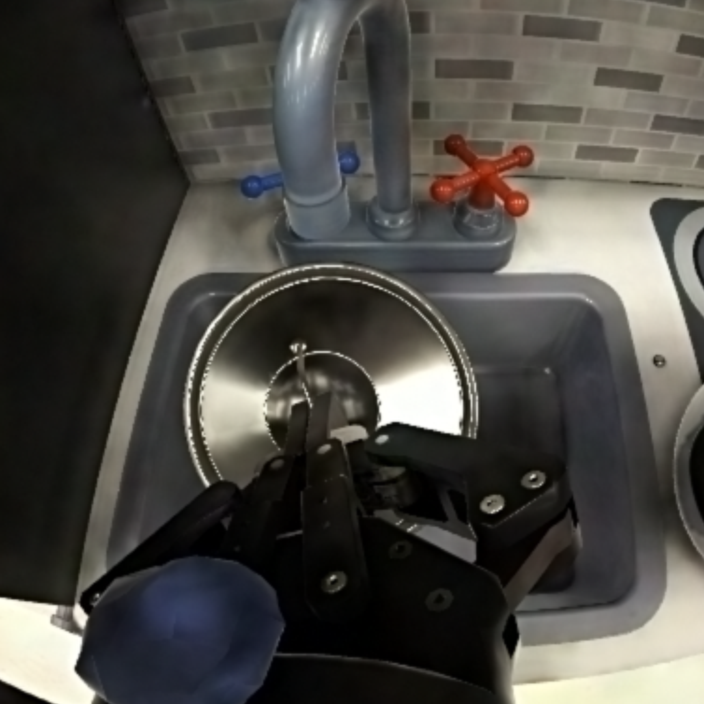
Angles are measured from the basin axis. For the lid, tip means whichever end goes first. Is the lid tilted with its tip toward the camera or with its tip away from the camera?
It's tilted 20° with its tip away from the camera.
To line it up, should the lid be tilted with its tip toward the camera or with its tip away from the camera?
Tilt it 20° with its tip toward the camera.
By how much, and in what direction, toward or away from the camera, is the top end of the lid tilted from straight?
20° toward the camera
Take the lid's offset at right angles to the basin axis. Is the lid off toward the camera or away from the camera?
away from the camera
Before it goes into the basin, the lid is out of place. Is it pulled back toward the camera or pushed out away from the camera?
Pushed out
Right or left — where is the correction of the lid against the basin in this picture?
Right
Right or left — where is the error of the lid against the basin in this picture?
Left
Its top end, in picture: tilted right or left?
left
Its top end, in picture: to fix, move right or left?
right
